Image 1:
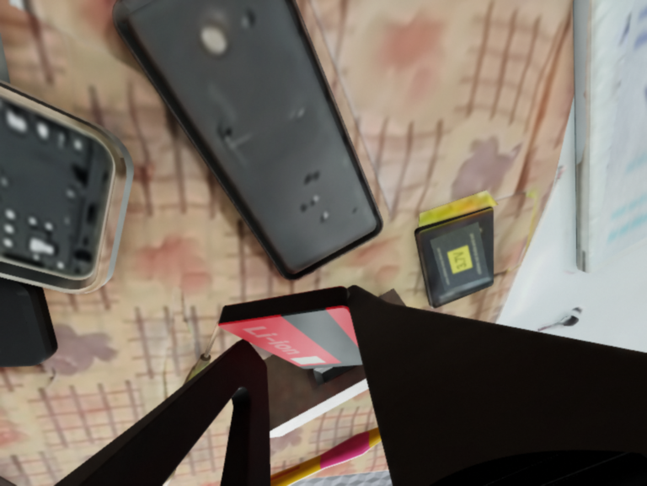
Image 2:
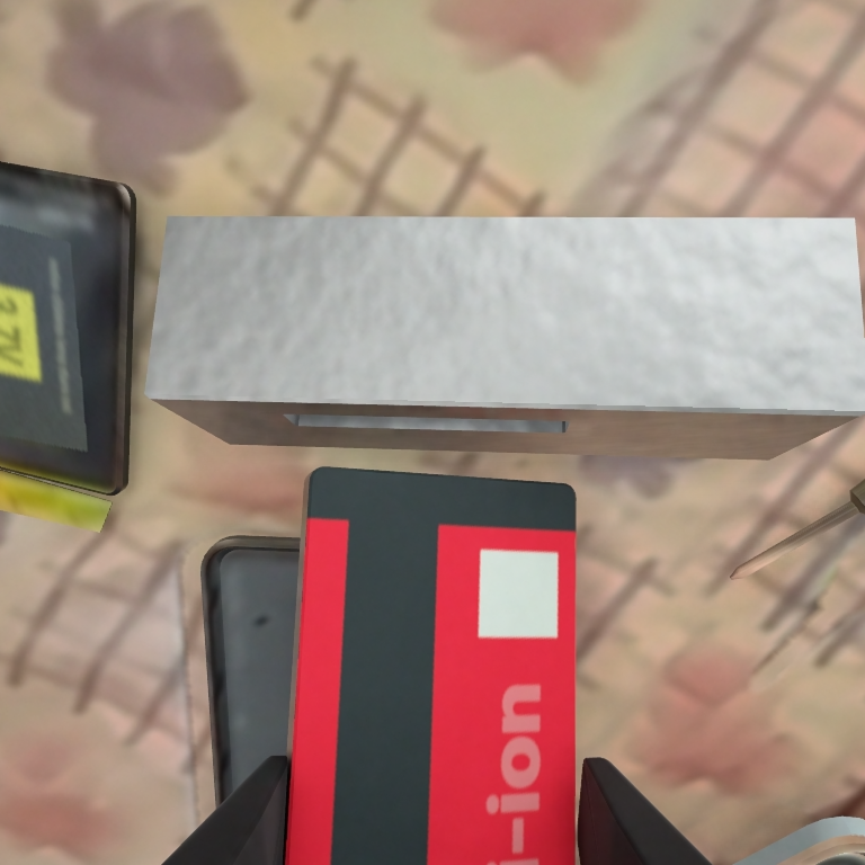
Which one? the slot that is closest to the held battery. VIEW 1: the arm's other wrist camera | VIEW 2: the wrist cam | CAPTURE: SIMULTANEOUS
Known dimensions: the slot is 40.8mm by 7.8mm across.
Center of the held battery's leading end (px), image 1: (342, 359)
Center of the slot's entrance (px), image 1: (351, 358)
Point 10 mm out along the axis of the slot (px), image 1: (346, 354)
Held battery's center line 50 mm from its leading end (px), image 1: (298, 323)
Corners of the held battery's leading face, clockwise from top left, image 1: (304, 356), (382, 348), (385, 363), (303, 369)
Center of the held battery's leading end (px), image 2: (444, 476)
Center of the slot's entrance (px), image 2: (426, 423)
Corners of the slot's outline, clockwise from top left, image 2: (281, 413), (570, 421), (565, 433), (295, 425)
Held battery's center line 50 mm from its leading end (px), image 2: (432, 855)
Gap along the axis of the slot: 7.8 mm
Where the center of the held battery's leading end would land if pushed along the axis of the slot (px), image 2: (446, 423)
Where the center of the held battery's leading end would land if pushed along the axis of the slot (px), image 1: (346, 362)
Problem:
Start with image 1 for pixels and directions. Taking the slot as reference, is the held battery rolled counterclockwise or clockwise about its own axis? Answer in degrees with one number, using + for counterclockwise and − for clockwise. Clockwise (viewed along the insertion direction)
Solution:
-22
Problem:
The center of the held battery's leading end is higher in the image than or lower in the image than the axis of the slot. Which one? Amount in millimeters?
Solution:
Lower, 1.7 mm
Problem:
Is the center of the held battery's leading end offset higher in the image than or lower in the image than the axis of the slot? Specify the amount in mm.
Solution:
Lower, 1.7 mm
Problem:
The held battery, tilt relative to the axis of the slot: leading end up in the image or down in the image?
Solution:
Down
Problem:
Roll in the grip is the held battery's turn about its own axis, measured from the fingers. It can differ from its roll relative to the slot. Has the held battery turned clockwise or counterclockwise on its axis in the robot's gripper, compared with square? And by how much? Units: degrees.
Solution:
Clockwise, 17°
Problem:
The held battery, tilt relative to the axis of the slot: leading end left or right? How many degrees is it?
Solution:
Right, 1°
